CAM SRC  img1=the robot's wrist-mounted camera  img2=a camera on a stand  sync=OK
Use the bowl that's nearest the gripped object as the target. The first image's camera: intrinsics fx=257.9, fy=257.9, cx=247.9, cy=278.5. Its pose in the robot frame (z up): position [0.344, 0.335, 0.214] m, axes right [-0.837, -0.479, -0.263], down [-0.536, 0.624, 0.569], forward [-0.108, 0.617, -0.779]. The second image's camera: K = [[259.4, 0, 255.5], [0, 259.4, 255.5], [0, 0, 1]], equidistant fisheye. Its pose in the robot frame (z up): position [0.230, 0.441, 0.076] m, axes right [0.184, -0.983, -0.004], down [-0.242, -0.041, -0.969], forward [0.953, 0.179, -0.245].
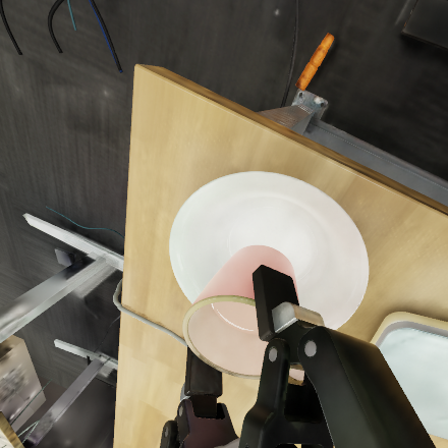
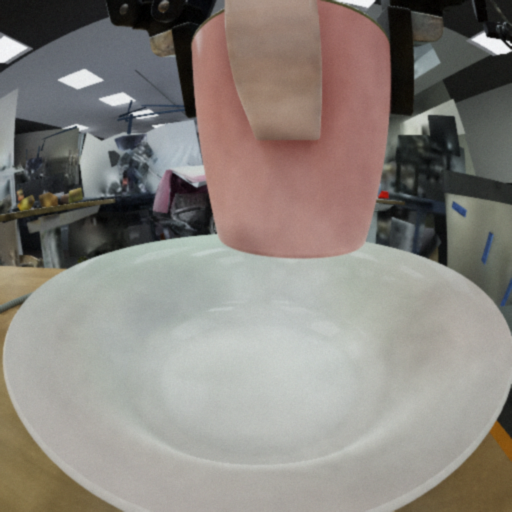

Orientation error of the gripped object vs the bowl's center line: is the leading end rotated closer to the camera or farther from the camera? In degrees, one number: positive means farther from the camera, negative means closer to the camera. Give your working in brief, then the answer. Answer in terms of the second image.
Leading end at [291, 238]
50 mm back along its center line: [292, 91]
If it were straight, that would be at [291, 94]
The difference has a component of 2.8 px closer to the camera
At about 1.05 px/mm, that's 2.8 / 1.05 = 2.7 mm
Its back end leans asin(2.7 / 50) = 3° that way, so its leading end points farther from the camera
Final answer: 3
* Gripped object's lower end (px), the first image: [261, 273]
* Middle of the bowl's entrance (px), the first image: [259, 276]
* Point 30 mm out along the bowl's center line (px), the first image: [250, 300]
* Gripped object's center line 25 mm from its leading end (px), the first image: [254, 294]
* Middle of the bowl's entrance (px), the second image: [258, 269]
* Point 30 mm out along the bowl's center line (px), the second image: [258, 181]
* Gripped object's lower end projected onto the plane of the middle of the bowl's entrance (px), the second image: [290, 268]
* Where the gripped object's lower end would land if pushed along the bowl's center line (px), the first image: [264, 265]
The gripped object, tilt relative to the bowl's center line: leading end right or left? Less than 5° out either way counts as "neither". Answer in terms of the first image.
neither
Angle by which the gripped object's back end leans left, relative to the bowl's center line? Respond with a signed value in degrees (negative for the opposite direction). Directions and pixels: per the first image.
-3
